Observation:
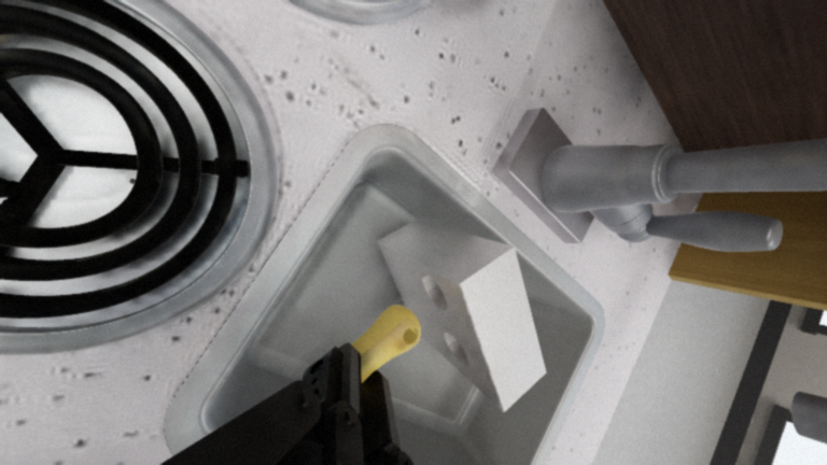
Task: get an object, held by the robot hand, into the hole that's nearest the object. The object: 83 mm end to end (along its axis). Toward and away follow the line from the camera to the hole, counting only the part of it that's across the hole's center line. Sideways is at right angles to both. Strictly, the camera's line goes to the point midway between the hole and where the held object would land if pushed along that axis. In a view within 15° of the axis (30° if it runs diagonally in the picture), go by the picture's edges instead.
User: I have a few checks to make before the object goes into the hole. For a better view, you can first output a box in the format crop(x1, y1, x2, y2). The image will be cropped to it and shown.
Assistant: crop(320, 220, 500, 400)
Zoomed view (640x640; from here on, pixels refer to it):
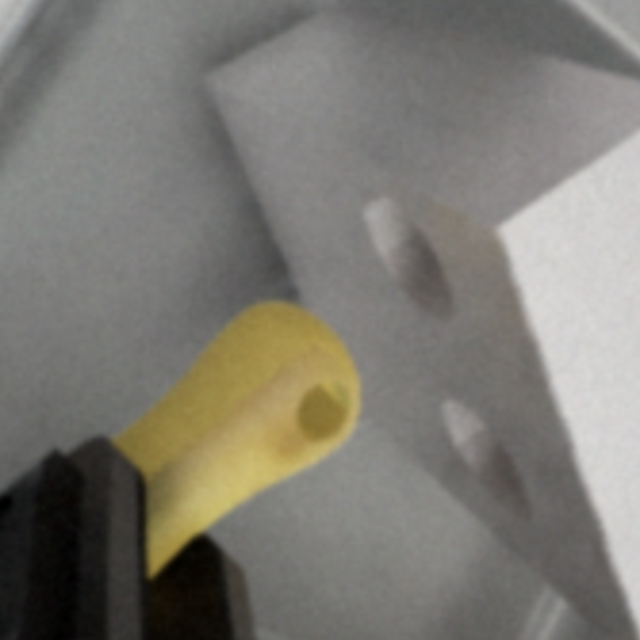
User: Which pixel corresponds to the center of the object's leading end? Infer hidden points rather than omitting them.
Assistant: (337, 337)
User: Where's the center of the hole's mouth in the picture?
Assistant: (406, 256)
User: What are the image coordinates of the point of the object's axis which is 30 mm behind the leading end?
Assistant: (165, 480)
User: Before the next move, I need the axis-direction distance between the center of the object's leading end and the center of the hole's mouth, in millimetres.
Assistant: 19.6 mm
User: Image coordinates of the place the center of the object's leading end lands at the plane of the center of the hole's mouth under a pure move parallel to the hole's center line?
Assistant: (444, 265)
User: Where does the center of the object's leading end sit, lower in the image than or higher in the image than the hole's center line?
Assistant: lower
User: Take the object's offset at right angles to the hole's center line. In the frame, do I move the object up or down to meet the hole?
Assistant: up
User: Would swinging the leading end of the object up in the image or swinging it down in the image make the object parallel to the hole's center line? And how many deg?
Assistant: down, 5°
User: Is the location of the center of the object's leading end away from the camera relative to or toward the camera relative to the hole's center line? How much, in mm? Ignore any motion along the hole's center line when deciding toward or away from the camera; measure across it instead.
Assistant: toward, 12.7 mm
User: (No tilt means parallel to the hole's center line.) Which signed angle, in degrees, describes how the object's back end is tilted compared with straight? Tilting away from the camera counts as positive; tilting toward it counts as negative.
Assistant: +5°
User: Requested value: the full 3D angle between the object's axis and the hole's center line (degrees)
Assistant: 7°
